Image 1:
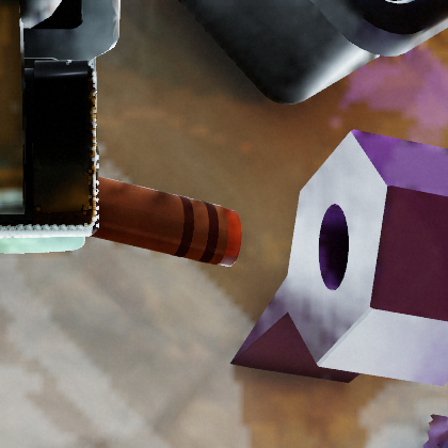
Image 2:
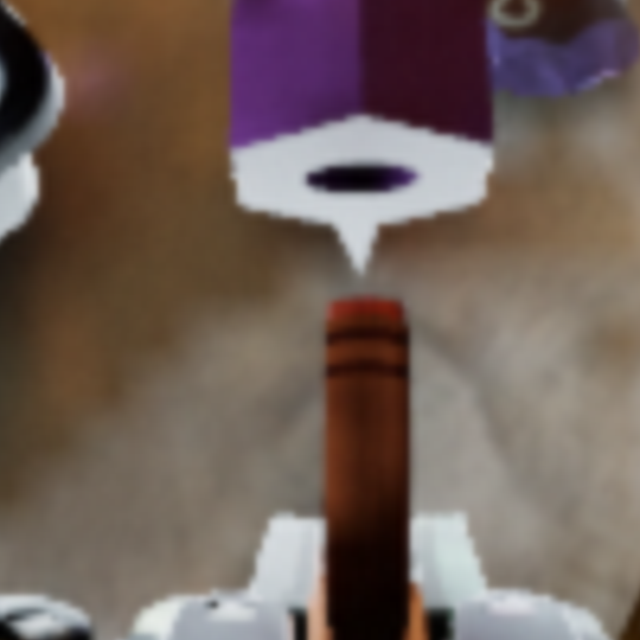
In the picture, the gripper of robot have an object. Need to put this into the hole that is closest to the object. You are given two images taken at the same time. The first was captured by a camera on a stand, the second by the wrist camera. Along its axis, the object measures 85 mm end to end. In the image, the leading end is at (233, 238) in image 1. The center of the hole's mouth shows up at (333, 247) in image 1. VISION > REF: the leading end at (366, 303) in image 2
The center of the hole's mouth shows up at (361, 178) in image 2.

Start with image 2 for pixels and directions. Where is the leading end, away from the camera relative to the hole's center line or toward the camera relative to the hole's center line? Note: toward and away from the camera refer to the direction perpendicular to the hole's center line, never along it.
Away
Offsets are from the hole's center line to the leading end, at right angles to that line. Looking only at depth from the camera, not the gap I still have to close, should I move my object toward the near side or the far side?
Toward the near side.
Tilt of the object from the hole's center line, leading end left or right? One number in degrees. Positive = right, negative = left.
+1
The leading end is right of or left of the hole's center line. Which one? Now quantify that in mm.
Right, 0.3 mm
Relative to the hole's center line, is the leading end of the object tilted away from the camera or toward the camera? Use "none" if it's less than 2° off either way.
Away
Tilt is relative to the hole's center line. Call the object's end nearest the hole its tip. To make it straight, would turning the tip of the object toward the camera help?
Yes
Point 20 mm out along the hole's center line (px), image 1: (234, 228)
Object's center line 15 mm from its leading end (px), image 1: (159, 221)
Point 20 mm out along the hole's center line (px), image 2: (364, 305)
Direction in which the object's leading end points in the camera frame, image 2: [0.00, -0.89, 0.46]
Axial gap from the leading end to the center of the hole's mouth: 18.9 mm
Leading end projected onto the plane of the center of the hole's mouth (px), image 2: (363, 185)
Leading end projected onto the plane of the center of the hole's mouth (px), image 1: (327, 255)
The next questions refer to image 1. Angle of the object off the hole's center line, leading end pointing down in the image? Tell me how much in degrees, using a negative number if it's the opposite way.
+3
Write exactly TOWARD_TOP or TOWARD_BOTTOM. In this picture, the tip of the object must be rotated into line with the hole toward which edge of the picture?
TOWARD_TOP
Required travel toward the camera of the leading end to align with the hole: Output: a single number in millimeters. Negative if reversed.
+2.1
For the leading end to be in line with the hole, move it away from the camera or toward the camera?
Toward
